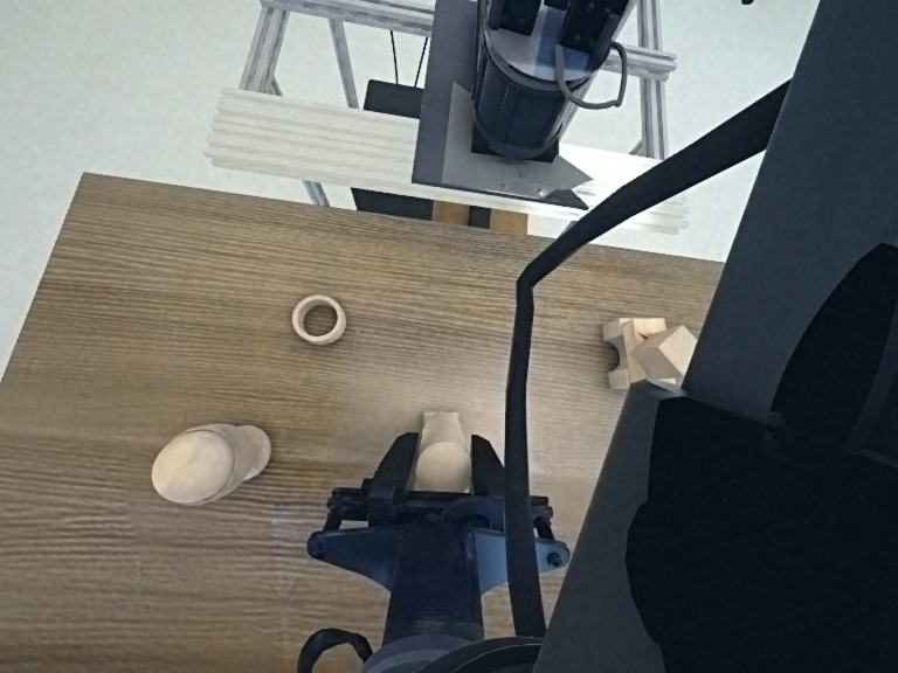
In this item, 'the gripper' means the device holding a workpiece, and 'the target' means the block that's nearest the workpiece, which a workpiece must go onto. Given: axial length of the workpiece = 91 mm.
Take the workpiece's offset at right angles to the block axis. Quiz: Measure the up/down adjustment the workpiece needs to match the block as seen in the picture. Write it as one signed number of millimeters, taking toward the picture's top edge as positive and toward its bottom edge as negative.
-15.0 mm

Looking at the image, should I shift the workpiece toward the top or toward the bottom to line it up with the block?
Shift it toward the bottom of the image.

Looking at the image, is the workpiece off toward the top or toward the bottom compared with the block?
It's off toward the top of the image.

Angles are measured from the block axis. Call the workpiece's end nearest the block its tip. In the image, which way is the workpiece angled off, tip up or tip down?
Tip up

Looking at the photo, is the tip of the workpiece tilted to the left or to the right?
To the right.
